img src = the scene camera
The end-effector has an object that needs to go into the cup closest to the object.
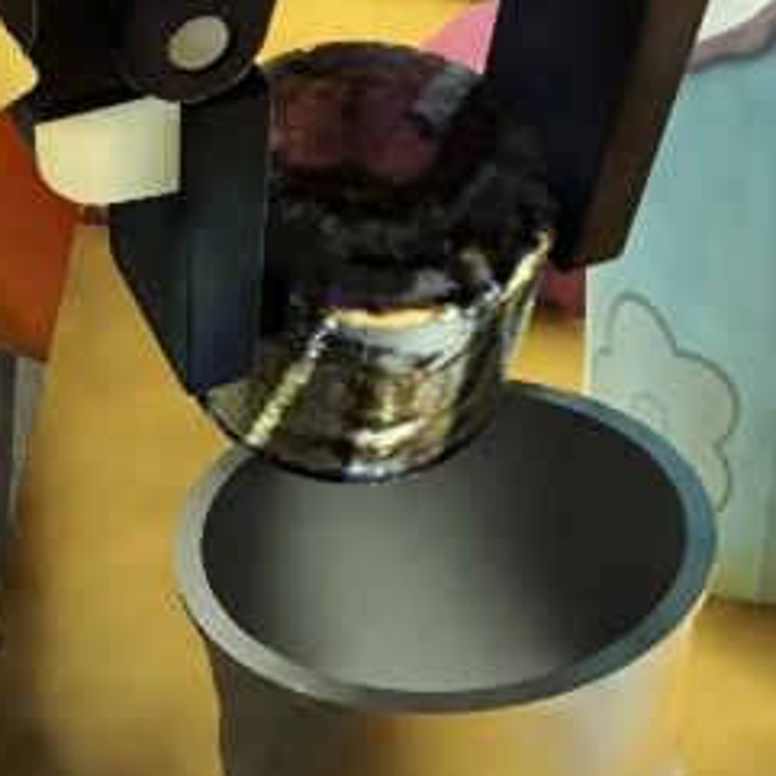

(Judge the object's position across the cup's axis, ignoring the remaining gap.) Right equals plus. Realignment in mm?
9 mm

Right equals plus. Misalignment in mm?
-9 mm

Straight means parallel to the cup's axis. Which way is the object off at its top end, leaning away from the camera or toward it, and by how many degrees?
Toward the camera, 20°

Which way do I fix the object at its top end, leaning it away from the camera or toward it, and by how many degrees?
Away from the camera, 20°

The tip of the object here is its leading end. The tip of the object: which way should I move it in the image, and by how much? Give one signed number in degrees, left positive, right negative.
-9°

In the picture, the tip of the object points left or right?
left

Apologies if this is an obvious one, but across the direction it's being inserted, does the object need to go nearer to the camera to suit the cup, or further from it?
nearer
